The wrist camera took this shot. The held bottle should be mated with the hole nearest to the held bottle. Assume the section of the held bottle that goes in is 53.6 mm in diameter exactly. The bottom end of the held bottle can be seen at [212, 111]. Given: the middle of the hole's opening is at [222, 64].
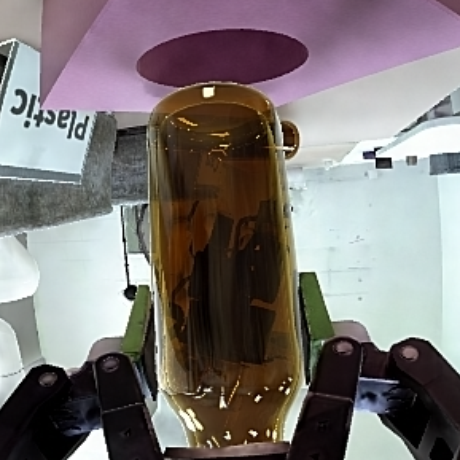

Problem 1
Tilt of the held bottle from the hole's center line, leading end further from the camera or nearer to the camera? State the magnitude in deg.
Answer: 15° further
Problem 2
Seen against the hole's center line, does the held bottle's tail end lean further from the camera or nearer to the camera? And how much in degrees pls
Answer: 15° nearer
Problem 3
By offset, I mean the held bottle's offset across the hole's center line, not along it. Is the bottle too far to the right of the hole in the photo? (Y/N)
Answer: N
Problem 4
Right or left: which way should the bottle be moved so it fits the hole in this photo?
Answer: right
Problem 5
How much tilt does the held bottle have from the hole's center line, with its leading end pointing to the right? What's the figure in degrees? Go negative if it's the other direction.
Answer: 0
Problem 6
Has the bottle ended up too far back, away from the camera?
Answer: Yes
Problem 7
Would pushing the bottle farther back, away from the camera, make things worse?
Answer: Yes
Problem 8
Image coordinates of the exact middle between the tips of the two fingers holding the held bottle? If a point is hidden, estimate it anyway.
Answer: [227, 296]
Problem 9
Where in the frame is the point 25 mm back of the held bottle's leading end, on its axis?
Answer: [216, 168]
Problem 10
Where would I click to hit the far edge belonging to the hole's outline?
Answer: [223, 87]
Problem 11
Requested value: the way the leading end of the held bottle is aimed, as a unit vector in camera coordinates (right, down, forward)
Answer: [-0.07, -0.96, 0.28]
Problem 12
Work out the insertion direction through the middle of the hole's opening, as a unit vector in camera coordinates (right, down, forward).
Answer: [-0.08, -1.00, 0.02]
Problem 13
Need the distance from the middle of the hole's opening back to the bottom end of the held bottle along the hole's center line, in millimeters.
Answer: 9.2
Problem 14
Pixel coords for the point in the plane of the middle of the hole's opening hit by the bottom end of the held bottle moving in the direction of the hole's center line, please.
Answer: [210, 89]
